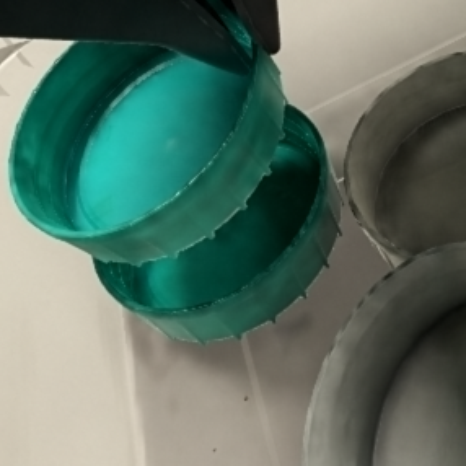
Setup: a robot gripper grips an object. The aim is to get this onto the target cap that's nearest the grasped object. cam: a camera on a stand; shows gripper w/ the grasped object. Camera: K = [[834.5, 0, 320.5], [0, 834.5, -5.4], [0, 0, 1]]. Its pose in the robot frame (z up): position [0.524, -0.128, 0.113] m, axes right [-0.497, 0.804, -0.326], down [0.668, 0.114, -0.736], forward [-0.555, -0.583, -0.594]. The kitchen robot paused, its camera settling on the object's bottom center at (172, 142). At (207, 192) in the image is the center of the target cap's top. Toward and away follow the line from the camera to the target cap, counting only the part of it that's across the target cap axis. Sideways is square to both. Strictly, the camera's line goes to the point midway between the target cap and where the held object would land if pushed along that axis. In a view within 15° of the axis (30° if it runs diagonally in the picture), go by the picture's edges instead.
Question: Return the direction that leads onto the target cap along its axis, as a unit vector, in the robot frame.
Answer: [0.00, 0.00, -1.00]

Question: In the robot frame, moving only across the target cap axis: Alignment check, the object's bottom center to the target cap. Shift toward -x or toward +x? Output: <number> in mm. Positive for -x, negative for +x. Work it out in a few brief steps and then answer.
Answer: Move to the right ≈ 0.0 mm, along [-0.90, 0.44, 0.00]
Move away from the viewer ≈ -0.2 mm, along [-0.44, -0.90, 0.00]
x: 0.0 × -0.9 + -0.2 × -0.44 = 0.1 mm
=> -0.1

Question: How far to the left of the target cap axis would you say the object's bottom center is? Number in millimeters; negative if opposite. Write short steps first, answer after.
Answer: Bottom at (172, 142), target cap at (207, 192)
Gap along the axis ≈ 12.6 mm
Pushed straight on, it lands at (206, 191)
Its miss has a component of 0.3 px to the left
Scale that way ≈ 6.41 px/mm
Offset = 0.3 / 6.41 = 0.0 mm
=> 0.0

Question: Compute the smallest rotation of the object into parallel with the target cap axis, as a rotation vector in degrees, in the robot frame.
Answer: [1, -9, 0]

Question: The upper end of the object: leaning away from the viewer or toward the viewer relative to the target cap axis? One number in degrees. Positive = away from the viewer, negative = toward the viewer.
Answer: -5

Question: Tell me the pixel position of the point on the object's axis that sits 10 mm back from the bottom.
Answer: (136, 108)

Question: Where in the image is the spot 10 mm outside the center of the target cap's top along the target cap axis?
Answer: (180, 153)

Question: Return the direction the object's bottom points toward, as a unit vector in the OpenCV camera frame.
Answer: [0.40, 0.62, 0.68]

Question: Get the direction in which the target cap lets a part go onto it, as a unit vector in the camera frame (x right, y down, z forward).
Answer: [0.33, 0.74, 0.59]
